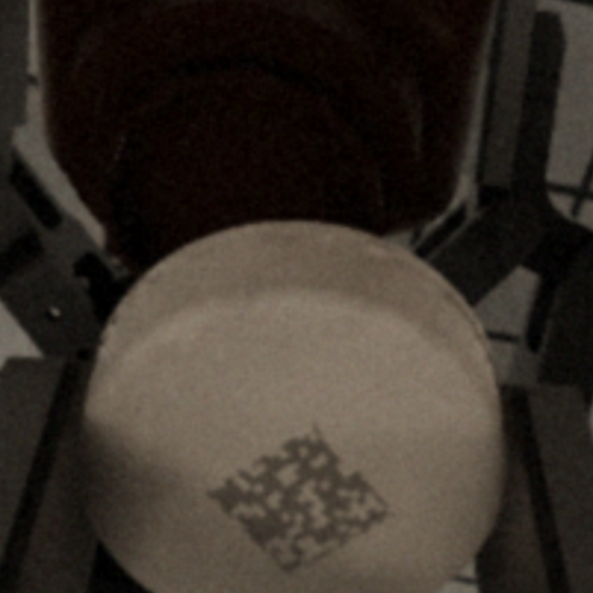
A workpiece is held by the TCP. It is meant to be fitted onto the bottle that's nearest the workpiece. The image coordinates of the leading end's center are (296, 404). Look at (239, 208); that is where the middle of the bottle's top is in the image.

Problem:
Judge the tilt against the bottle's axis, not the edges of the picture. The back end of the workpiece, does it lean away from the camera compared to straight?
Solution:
No
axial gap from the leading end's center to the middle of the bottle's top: 32 mm
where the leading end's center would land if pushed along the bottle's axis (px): (309, 241)
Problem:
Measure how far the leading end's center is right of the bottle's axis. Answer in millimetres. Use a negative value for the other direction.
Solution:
+8
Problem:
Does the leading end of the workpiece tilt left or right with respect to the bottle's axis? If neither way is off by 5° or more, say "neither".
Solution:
neither
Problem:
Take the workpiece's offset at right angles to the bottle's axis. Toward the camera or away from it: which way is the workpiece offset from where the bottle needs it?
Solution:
Away
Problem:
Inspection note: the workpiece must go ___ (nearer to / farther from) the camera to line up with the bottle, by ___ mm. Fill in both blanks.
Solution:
Nearer to, 3 mm
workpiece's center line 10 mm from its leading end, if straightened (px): (291, 472)
